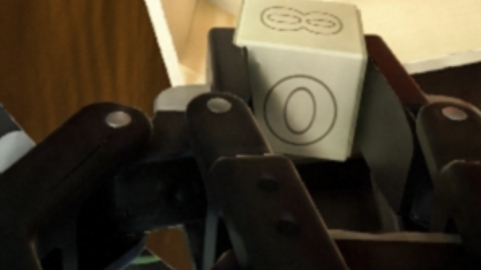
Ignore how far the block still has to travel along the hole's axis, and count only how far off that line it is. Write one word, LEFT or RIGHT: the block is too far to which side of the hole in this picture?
LEFT
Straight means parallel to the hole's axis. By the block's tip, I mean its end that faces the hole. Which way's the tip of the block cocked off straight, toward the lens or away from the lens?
Away
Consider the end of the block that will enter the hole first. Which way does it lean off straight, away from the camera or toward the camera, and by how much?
Away from the camera, 4°
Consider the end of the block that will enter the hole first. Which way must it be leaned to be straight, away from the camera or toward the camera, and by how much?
Toward the camera, 4°
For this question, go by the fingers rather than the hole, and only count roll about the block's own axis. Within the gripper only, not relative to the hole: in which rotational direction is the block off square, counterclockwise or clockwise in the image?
Clockwise
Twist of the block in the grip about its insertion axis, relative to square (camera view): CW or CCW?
CW
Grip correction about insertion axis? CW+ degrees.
-10°
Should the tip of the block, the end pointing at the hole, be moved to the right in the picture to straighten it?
Yes
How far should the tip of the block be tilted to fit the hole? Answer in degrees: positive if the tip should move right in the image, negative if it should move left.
+15°
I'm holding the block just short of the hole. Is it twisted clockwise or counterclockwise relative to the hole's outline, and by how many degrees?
Clockwise, 3 degrees.
